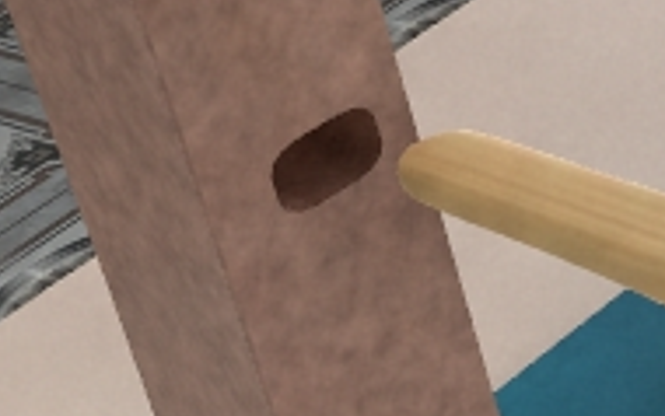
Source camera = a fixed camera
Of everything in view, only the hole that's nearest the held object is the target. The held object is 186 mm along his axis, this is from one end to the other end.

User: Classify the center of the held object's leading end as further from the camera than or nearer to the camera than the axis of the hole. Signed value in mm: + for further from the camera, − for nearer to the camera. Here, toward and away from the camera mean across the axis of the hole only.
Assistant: 5

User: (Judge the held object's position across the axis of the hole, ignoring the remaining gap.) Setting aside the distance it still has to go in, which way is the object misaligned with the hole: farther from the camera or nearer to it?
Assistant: Farther

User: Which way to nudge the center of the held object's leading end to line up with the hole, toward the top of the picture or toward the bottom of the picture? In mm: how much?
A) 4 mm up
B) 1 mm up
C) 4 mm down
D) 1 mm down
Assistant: C

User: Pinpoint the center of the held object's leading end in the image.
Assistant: (415, 154)

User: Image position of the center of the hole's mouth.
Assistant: (327, 160)

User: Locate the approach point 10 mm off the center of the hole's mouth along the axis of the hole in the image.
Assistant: (386, 183)

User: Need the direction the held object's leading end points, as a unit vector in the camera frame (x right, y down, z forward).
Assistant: [-0.56, -0.27, 0.78]

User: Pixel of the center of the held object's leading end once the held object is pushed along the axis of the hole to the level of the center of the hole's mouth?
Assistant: (375, 139)

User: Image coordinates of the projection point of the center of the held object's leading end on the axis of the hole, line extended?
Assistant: (366, 175)

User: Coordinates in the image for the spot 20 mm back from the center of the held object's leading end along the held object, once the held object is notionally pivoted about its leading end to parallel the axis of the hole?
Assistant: (544, 202)

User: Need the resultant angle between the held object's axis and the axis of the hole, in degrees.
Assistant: 1
